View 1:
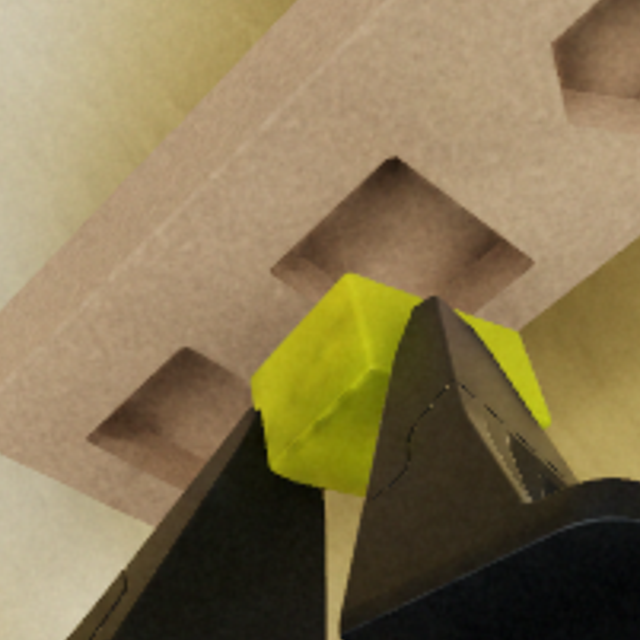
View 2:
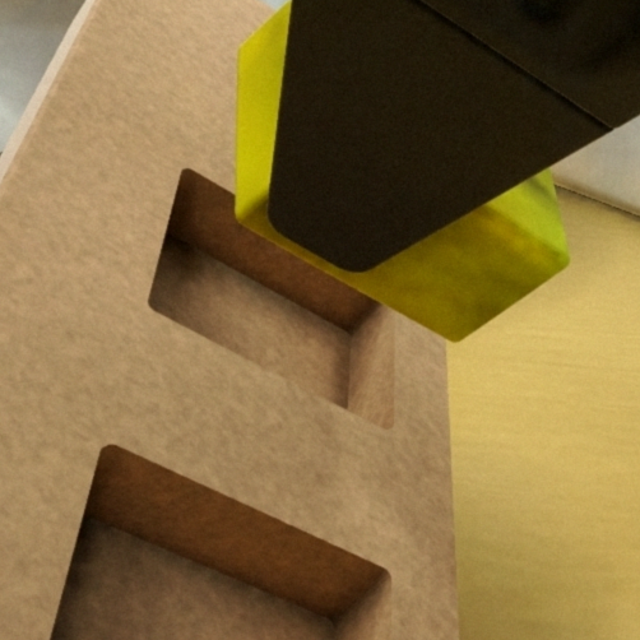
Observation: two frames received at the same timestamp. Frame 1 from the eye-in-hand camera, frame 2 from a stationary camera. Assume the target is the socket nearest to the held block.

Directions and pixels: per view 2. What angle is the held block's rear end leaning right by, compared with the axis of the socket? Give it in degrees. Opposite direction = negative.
9
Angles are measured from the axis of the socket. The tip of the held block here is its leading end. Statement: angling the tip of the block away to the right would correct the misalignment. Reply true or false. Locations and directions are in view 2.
true
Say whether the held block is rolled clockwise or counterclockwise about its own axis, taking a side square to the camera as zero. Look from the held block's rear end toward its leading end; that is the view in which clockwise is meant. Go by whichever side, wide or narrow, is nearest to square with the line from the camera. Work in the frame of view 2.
Counterclockwise
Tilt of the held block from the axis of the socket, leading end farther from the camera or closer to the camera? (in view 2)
Farther
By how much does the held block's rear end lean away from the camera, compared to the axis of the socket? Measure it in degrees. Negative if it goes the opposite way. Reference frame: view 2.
-3
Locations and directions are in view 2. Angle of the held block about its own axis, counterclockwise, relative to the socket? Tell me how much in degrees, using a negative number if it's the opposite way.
10
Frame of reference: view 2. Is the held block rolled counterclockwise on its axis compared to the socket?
Yes
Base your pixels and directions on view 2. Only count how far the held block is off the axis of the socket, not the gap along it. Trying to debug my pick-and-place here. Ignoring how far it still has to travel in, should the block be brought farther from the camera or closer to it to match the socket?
Farther
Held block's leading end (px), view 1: (382, 352)
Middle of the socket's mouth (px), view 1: (402, 266)
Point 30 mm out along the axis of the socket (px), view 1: (433, 400)
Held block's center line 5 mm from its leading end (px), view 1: (388, 379)
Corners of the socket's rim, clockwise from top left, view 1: (264, 271), (392, 153), (538, 262), (411, 364)
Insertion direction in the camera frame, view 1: [-0.07, -0.65, 0.76]
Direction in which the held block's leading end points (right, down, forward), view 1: [-0.11, -0.75, 0.65]
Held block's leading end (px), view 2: (345, 199)
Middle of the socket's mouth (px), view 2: (285, 295)
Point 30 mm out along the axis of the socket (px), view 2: (430, 126)
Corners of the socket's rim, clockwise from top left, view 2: (183, 164), (395, 287), (393, 434), (142, 305)
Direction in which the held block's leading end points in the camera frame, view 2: [-0.72, 0.51, 0.46]
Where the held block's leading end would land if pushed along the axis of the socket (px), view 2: (256, 303)
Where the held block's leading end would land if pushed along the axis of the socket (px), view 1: (367, 272)
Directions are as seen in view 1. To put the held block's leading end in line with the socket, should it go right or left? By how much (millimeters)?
Right, 6 mm
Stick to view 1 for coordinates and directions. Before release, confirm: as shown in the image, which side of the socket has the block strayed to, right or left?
Left
